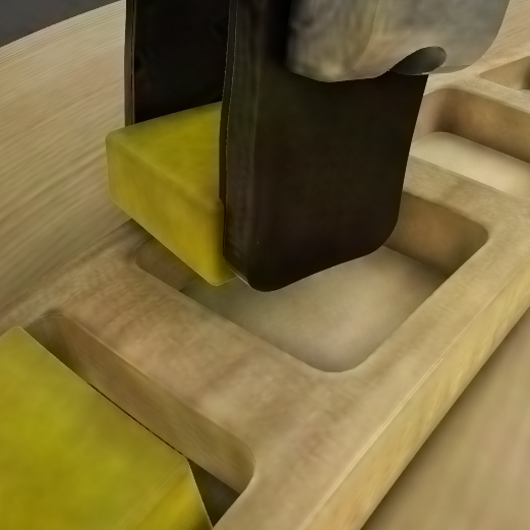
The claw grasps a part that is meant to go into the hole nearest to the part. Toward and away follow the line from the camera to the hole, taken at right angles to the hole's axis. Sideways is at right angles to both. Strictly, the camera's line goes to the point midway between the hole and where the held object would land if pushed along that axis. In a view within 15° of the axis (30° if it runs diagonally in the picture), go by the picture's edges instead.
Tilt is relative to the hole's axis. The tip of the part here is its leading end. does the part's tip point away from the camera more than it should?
no
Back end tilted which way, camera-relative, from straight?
Away from the camera.
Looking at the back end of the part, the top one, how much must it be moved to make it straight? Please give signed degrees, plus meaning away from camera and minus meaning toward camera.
-3.5°
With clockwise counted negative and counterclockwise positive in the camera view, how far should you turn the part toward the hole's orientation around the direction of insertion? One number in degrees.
+10.1°
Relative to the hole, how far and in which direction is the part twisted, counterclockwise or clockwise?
It's twisted 10.1° clockwise.
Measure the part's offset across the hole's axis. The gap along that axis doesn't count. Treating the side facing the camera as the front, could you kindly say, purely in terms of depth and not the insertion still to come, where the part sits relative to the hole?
Behind it
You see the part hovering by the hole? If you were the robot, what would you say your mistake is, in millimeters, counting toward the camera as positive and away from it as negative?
-7.1 mm
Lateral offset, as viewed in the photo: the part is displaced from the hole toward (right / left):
Left
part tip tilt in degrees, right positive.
-2.4
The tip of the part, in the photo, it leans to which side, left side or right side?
left
